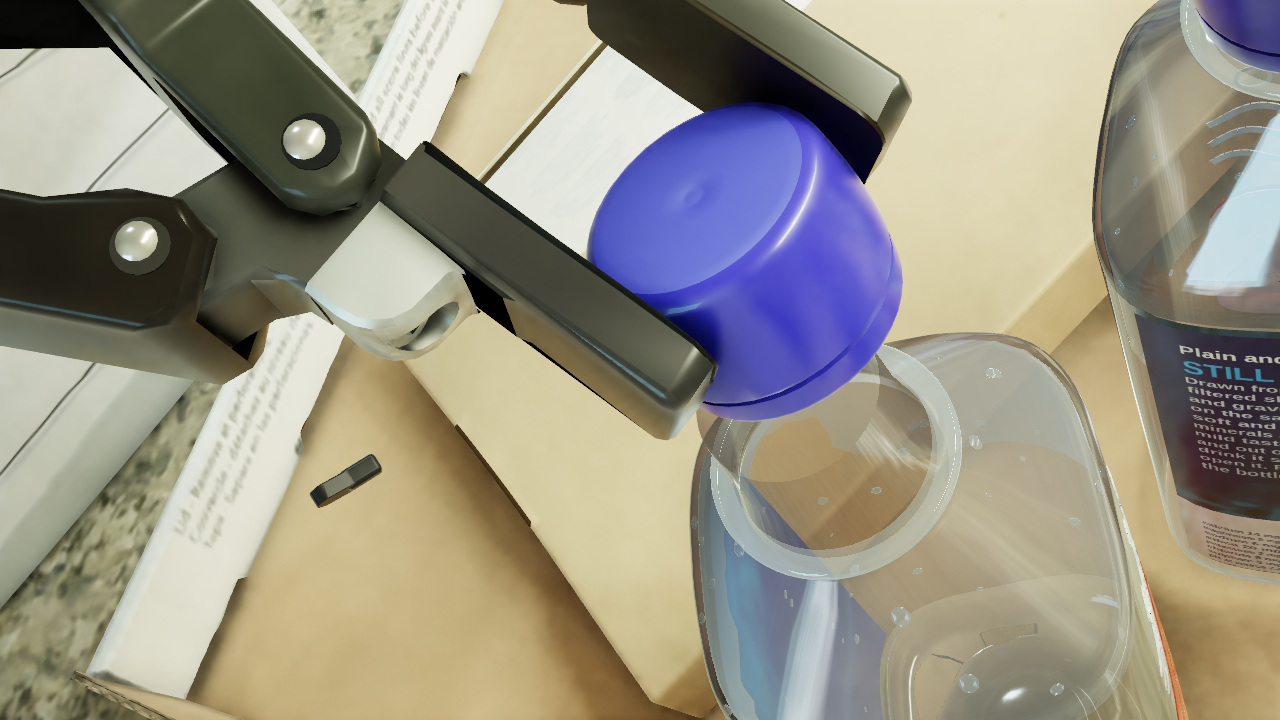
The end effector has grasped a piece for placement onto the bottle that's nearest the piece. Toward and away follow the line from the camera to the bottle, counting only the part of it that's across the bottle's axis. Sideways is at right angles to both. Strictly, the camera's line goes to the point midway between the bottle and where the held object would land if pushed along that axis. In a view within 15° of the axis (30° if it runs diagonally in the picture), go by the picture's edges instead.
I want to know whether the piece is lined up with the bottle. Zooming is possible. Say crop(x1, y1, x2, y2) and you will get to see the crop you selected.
crop(630, 170, 1080, 620)
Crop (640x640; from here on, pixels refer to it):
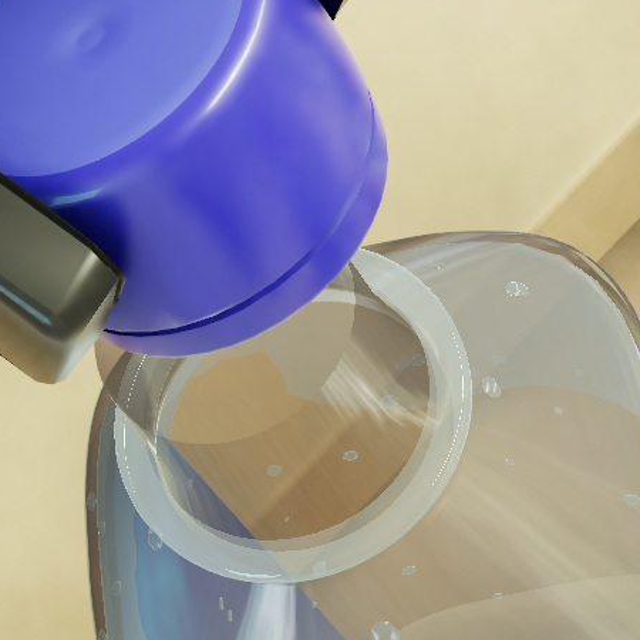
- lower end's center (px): (223, 210)
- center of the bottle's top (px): (220, 315)
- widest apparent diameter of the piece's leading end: 363 px
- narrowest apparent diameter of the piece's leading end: 247 px
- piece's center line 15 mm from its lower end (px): (134, 95)
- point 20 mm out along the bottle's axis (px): (133, 199)
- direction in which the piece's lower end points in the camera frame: [0.52, 0.56, 0.65]
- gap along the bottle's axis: 7 mm
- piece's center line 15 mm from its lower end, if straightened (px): (159, 113)
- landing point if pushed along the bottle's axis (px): (251, 251)
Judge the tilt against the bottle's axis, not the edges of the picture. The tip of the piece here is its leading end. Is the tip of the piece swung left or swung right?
It's swung right.
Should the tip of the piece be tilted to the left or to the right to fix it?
The tip should be tilted to the left.
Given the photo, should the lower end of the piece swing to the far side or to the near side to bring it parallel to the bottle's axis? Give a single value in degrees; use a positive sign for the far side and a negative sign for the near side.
12
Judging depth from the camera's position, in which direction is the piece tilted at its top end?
Away from the camera's position
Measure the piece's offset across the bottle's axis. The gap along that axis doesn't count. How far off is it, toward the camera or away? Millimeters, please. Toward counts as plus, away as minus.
-4 mm
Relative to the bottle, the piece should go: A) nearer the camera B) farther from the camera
A
